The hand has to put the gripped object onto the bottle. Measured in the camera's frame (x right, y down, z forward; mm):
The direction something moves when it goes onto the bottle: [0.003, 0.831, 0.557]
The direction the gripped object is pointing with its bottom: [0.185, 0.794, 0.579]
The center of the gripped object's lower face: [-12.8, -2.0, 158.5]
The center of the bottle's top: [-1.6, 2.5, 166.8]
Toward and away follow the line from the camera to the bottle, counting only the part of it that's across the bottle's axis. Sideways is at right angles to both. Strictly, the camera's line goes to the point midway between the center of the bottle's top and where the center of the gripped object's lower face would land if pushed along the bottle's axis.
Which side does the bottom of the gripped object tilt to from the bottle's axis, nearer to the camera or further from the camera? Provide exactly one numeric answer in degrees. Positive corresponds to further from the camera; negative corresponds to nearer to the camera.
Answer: +2
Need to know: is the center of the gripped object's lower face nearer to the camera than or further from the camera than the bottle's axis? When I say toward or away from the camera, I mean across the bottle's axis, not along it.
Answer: nearer
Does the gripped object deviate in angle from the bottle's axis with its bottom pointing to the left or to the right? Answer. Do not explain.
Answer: right
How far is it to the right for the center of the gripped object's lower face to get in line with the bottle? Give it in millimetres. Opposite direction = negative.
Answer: +11.4
